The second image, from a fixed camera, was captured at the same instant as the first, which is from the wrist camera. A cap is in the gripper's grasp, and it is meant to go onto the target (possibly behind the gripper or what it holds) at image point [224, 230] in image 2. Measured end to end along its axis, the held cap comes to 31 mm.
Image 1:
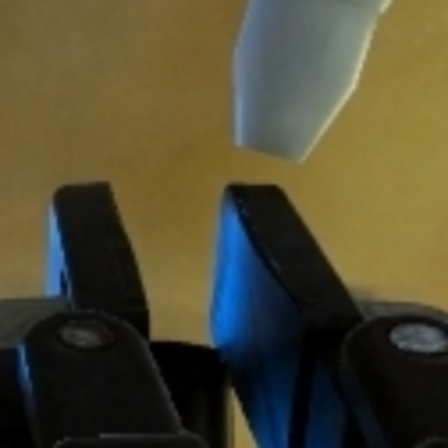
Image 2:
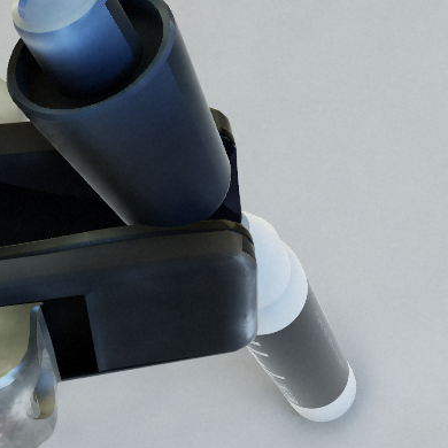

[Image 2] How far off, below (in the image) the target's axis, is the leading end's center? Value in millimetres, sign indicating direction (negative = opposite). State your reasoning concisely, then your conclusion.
Leading end at (174, 187), target at (224, 230)
Gap along the axis ≈ 26.4 mm
Pushed straight on, it lands at (225, 261)
Its miss has a component of 31.6 px toward the bottom of the picture
Scale that way ≈ 6.03 px/mm
Offset = 31.6 / 6.03 = 5.2 mm
Answer: 5.2

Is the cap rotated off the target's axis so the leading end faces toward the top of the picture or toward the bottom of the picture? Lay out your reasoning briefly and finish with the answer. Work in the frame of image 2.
Leading end at (174, 187)
20 mm back along its center line: (104, 73)
If it were straight, that would be at (119, 105)
The difference has a component of 36.1 px toward the top of the picture
At about 8.31 px/mm, that's 36.1 / 8.31 = 4.3 mm
Its tail end leans asin(4.3 / 20) = 12° that way, so its leading end points toward the bottom of the picture
Answer: Down

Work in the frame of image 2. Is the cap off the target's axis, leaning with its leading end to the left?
No
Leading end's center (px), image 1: (165, 352)
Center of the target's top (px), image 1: (269, 153)
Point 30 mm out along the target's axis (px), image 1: (196, 389)
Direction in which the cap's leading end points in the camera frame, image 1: [0.02, -1.00, -0.09]
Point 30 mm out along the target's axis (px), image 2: (166, 136)
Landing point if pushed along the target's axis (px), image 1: (229, 142)

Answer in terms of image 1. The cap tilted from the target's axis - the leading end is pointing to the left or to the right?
Left

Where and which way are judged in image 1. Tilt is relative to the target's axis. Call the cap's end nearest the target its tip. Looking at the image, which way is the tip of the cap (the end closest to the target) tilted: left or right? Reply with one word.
left

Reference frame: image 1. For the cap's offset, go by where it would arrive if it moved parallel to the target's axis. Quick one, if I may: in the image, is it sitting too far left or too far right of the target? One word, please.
left

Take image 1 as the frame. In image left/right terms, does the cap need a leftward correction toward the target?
No
